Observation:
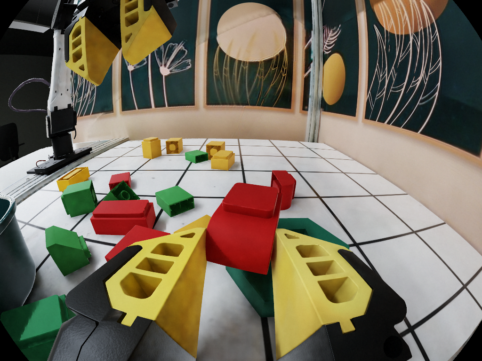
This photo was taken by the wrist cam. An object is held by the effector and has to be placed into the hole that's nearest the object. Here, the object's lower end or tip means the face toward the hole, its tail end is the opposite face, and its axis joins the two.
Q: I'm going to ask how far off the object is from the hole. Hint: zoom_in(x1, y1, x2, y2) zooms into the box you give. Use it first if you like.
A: zoom_in(70, 111, 320, 361)
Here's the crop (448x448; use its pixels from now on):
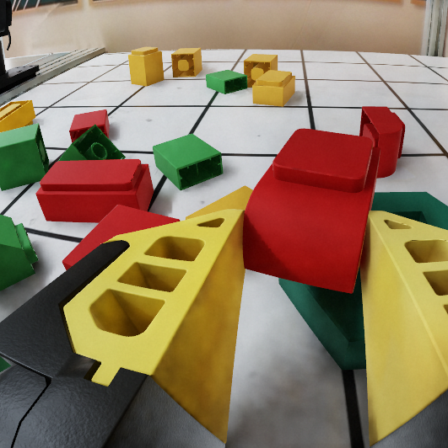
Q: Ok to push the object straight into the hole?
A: No. Twist the object 16° anticlockwise, as seen from its tail end. Move the object 30 mm to the right and 20 mm away from the viewer. Then guide it straight in.
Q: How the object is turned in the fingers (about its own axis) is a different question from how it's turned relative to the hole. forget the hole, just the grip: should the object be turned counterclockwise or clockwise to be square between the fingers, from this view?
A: counterclockwise
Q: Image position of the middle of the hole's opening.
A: x=399, y=248
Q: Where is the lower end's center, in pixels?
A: x=316, y=227
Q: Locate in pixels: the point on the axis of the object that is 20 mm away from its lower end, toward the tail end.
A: x=319, y=174
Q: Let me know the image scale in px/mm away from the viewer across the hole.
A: 1.7
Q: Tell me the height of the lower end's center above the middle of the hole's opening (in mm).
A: 22 mm
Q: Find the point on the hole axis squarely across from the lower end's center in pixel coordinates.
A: x=410, y=204
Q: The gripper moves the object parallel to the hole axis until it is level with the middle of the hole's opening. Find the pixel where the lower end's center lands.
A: x=313, y=272
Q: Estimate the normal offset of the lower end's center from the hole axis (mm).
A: 36 mm
